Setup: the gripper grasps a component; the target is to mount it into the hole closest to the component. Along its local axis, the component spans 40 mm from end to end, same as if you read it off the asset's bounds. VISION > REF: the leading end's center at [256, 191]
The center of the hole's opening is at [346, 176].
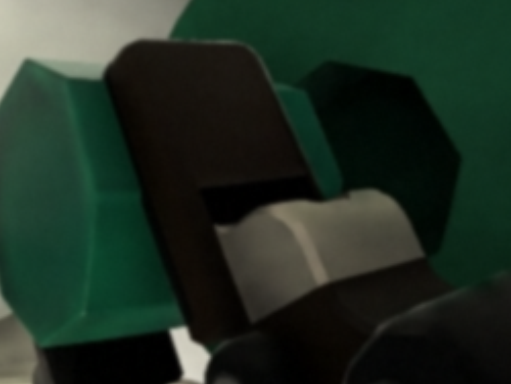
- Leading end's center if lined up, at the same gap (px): [310, 184]
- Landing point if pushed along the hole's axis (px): [296, 184]
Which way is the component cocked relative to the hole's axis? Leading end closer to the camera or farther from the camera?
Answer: Closer
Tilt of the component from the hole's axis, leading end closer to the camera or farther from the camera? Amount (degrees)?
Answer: Closer, 17°
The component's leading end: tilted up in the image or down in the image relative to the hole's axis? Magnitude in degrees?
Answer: Down, 6°
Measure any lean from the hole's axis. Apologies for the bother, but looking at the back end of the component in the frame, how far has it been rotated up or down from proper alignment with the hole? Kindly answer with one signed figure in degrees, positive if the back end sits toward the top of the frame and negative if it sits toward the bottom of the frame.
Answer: +6°
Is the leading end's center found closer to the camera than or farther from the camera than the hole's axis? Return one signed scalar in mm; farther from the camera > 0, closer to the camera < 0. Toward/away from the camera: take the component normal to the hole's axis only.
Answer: 10.1
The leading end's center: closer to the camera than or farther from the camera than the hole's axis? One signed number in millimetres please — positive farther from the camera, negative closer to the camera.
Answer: 10.1
